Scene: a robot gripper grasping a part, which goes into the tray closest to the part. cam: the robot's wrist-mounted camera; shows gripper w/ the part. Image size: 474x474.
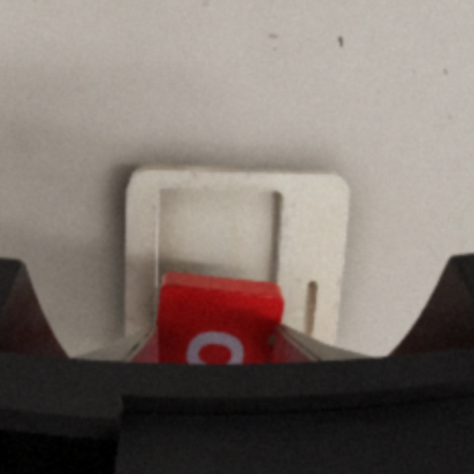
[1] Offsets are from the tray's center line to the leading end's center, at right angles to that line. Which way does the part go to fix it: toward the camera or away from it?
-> Toward the camera, 2.7 mm.

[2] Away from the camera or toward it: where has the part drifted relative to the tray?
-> Away from it

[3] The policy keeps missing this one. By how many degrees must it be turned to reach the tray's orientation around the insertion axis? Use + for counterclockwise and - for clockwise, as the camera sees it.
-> 5°

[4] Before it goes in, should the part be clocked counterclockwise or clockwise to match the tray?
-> counterclockwise

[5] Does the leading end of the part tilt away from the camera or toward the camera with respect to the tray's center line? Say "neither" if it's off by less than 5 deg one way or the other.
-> neither

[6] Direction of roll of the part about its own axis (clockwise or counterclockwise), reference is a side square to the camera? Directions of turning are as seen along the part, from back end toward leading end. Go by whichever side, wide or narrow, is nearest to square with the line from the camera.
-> Clockwise

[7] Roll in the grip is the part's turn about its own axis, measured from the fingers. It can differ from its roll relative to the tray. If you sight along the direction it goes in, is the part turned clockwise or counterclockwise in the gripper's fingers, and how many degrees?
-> Clockwise, 7 degrees
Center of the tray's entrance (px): [215, 305]
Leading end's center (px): [215, 329]
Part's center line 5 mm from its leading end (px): [215, 338]
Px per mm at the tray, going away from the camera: 3.1
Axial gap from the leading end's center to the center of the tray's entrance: 10.2 mm
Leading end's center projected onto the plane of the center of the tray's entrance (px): [214, 314]
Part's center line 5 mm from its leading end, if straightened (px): [215, 338]
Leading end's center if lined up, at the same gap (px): [216, 321]
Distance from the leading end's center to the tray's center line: 2.7 mm
